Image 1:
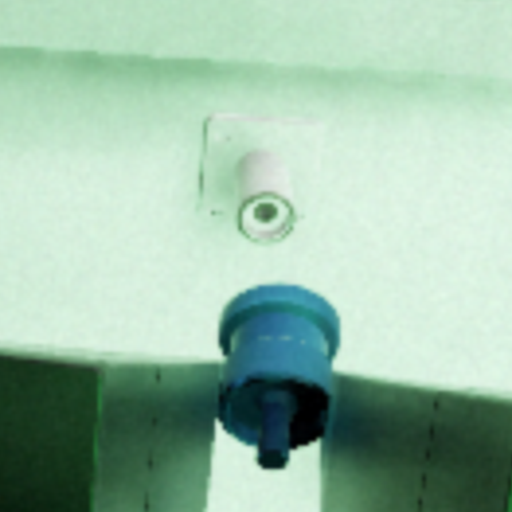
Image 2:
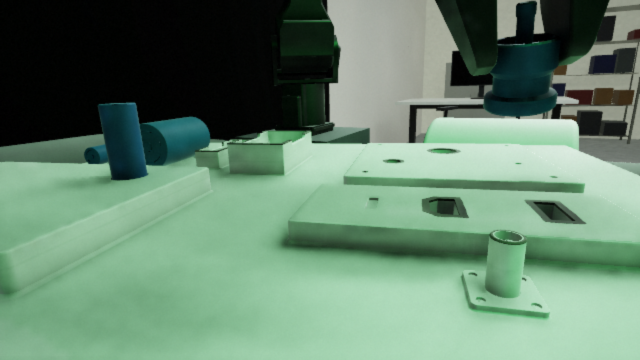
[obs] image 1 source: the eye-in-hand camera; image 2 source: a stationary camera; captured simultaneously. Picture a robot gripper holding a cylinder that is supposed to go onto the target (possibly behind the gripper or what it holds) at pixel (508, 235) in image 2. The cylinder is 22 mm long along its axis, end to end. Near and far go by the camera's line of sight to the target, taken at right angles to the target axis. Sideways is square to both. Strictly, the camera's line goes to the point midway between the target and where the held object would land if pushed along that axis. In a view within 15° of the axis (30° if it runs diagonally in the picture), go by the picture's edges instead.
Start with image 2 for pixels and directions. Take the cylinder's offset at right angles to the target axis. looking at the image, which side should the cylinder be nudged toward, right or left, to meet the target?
right
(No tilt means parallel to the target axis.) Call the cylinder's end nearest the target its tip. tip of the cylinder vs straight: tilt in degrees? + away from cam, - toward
+14°
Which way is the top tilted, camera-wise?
Toward the camera.
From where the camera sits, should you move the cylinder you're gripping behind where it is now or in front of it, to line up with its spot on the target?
In front
